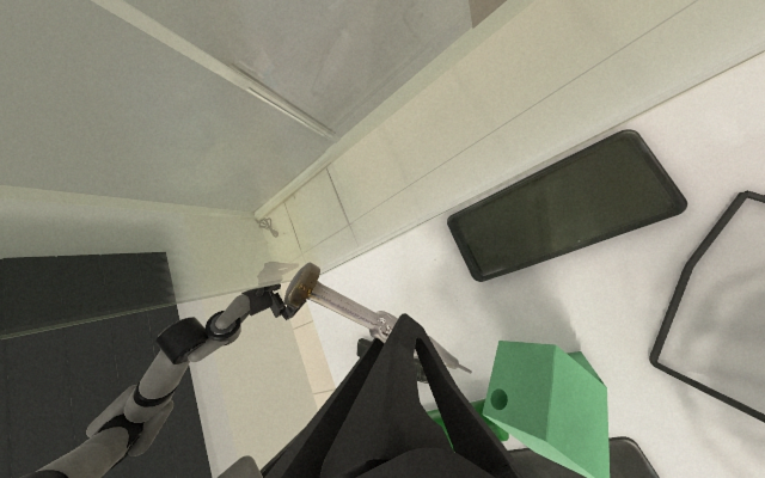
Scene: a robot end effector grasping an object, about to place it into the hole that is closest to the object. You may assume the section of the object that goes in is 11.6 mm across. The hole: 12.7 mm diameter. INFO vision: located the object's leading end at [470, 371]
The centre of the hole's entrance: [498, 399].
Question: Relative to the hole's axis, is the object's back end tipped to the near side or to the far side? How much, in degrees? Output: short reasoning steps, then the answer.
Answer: If it were straight, the object would be seen about 48° from end-on
It's seen about 33° from end-on
Its back end leans 48 - 33 = 15° to the near side, so its leading end points to the far side
Answer: near side, 15°
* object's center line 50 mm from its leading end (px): [420, 346]
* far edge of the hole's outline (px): [491, 393]
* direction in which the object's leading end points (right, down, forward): [0.72, 0.54, 0.43]
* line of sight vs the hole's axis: 42°
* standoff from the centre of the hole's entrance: 29.0 mm
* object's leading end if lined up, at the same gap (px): [467, 376]
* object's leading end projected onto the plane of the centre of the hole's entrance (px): [501, 394]
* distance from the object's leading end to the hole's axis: 3.2 mm
